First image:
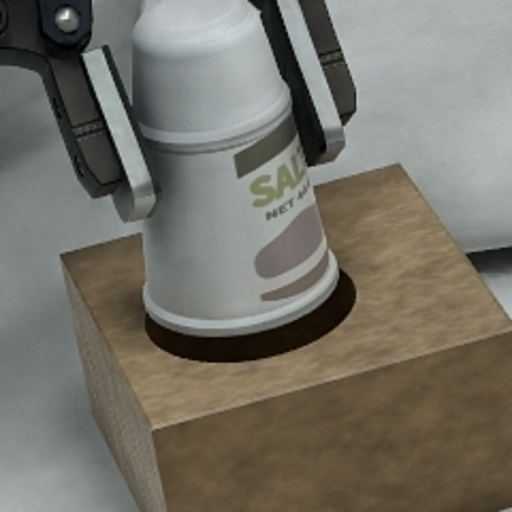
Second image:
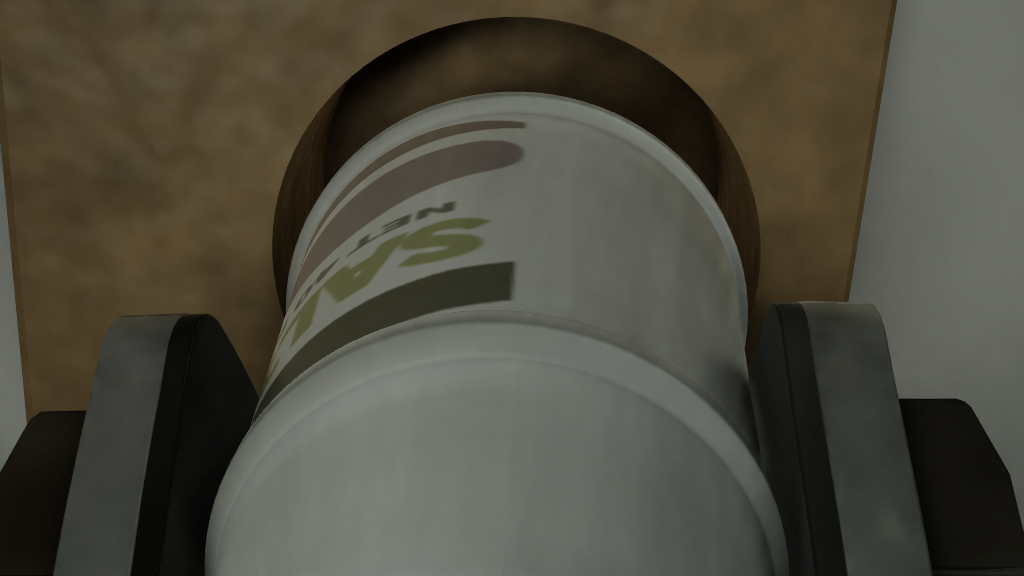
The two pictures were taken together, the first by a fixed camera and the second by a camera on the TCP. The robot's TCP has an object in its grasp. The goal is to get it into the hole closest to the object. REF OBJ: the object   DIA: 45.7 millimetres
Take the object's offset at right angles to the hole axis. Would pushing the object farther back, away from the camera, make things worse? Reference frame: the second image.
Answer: Yes
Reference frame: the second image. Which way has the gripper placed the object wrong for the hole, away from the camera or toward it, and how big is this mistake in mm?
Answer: Away from the camera, 4.4 mm.
